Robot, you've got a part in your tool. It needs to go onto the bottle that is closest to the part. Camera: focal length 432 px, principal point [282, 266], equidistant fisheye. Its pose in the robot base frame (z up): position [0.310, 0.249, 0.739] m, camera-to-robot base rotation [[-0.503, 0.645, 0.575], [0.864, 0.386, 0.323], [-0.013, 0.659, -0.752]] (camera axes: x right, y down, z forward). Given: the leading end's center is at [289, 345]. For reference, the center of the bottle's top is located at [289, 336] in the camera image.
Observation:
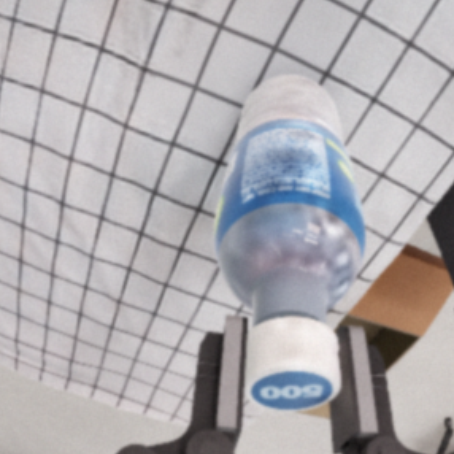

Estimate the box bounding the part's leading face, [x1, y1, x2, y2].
[241, 316, 337, 370]
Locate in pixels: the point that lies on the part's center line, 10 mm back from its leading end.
[291, 372]
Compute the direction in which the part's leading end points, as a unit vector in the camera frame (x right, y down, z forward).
[-0.03, -0.71, 0.70]
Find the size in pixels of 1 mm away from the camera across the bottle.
1.9
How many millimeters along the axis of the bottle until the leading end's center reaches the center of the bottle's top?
3.7 mm
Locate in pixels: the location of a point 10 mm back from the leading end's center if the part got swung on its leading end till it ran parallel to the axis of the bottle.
[289, 370]
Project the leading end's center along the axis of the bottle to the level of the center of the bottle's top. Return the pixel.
[289, 337]
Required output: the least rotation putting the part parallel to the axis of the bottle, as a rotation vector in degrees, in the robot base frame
[4, -2, 0]
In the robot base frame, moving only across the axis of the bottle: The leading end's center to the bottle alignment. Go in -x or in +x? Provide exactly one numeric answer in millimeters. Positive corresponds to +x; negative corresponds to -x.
-0.3
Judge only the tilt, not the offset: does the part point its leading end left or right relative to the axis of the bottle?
Left
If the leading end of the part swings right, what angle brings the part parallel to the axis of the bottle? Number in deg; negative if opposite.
2
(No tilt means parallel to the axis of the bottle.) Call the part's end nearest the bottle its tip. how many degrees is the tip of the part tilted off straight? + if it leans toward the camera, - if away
+4°
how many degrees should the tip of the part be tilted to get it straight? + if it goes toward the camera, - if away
-4°
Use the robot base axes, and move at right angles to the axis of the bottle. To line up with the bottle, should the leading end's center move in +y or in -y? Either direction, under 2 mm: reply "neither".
neither
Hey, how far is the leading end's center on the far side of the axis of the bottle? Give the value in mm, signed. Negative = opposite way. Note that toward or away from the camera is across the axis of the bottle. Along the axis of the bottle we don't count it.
0.4
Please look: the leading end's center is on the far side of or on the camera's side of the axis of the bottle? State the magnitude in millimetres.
Far side, 0.4 mm
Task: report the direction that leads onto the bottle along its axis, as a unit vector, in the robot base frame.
[0.00, 0.00, -1.00]
